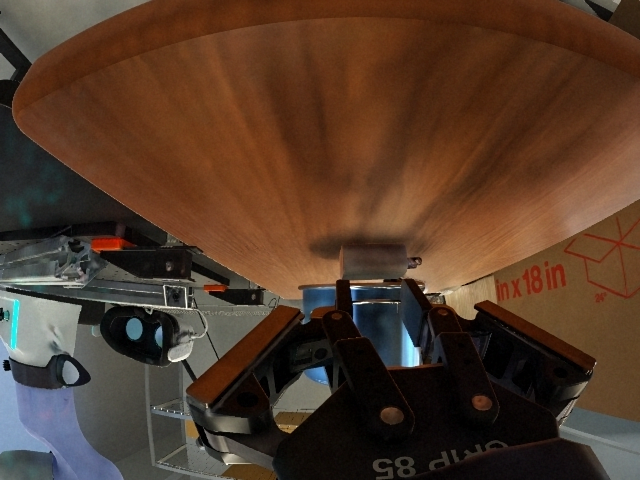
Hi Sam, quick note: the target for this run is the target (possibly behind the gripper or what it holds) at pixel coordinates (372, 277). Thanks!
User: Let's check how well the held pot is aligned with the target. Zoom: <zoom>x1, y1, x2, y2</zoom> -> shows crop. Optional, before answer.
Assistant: <zoom>260, 190, 460, 390</zoom>
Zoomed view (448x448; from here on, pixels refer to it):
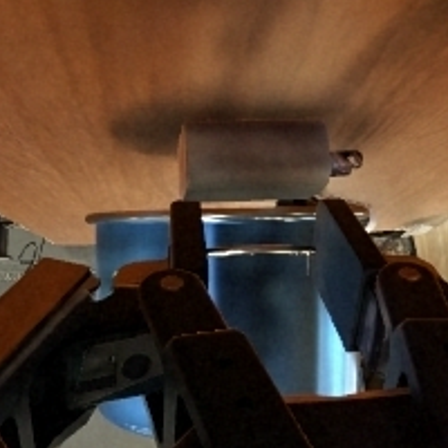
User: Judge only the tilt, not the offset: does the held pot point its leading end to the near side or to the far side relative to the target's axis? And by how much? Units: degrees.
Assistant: Near side, 5.7°
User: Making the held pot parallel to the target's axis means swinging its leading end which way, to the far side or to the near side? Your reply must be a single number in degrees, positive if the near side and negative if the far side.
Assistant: -5.7
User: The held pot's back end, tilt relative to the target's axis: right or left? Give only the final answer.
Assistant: Left
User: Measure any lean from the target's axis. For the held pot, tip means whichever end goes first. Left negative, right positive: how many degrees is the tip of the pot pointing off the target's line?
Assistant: 2.0°
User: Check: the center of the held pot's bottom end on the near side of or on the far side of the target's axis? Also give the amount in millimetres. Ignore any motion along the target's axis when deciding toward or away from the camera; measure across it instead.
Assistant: Hard to tell from this view: probably between 3.0 mm to the near side and 17.0 mm to the far side. A closer look or another angle would help.
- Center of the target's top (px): [251, 196]
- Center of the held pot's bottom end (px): [227, 213]
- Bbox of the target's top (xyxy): [179, 185, 330, 205]
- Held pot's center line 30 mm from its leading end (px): [227, 301]
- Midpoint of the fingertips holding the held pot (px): [254, 233]
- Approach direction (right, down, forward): [-0.02, -0.96, 0.29]
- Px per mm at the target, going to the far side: 0.5
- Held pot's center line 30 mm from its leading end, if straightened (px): [230, 301]
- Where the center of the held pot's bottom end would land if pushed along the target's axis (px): [226, 198]
